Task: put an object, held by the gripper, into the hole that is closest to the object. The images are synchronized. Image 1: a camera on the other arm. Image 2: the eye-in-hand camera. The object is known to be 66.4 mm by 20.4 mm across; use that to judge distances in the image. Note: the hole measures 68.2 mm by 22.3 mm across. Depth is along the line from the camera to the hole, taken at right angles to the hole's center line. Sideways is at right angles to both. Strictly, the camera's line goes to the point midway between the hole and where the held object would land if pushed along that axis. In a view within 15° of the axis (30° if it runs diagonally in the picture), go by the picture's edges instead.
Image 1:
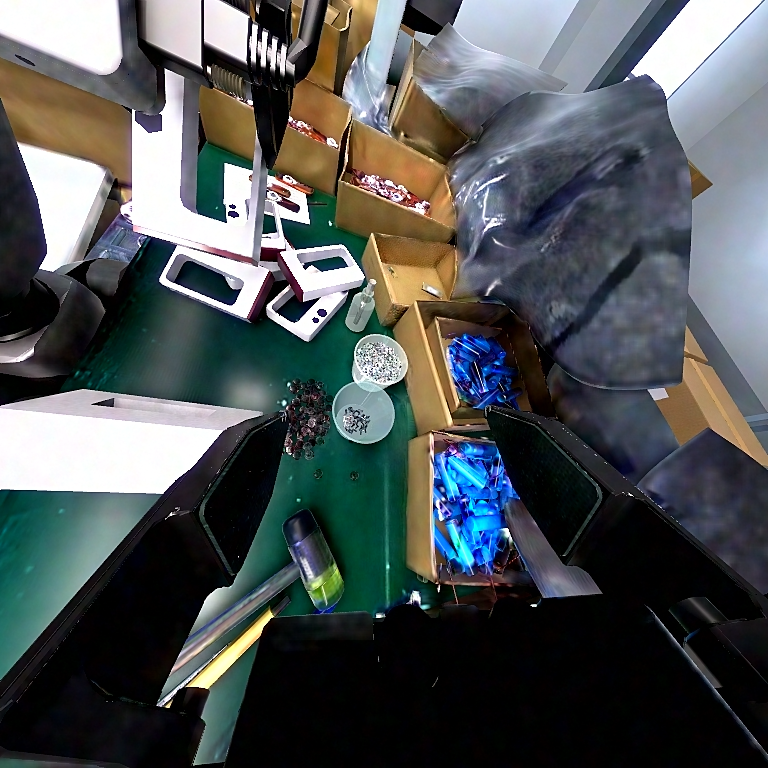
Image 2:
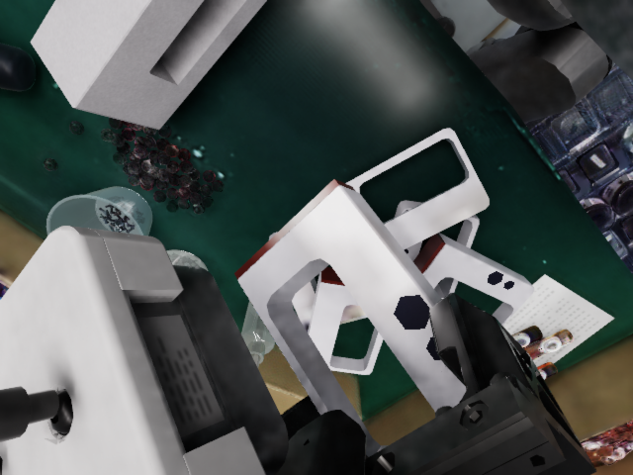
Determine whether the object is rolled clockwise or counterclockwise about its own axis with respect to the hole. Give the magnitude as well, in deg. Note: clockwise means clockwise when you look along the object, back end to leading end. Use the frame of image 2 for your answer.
0°

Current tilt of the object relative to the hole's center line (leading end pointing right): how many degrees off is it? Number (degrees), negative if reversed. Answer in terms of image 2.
1

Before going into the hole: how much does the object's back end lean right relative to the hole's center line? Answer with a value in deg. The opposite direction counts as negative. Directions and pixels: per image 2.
-1

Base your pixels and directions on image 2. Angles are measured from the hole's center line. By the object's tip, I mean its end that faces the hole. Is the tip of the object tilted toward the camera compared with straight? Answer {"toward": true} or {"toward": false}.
{"toward": false}

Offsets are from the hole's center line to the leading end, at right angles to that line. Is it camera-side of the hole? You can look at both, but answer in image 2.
Yes.

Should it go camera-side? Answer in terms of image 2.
No.

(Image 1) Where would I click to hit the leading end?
(202, 251)

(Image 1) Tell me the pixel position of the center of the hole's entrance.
(160, 407)

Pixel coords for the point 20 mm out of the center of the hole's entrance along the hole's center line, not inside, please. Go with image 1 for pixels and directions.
(163, 382)

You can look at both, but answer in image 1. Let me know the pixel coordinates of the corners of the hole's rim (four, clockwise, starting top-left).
(89, 404), (114, 397), (216, 410), (205, 417)

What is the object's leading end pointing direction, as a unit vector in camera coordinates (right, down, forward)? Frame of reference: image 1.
[-0.23, 0.94, 0.26]

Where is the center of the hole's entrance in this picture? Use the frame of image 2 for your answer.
(201, 31)

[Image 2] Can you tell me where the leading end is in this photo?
(292, 230)

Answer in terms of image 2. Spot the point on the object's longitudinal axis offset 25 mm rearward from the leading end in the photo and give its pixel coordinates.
(321, 274)

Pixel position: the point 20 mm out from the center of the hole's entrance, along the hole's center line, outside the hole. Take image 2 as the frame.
(221, 58)

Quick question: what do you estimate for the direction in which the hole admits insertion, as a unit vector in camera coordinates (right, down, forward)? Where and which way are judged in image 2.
[-0.59, -0.79, 0.17]

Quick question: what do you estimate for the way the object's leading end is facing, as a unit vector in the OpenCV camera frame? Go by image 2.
[-0.54, -0.78, 0.33]

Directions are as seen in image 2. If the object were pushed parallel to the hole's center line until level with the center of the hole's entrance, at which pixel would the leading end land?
(159, 48)

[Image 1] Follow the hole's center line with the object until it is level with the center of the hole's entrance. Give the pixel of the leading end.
(180, 416)

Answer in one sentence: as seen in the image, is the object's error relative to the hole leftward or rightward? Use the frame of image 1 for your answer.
Its error is rightward.
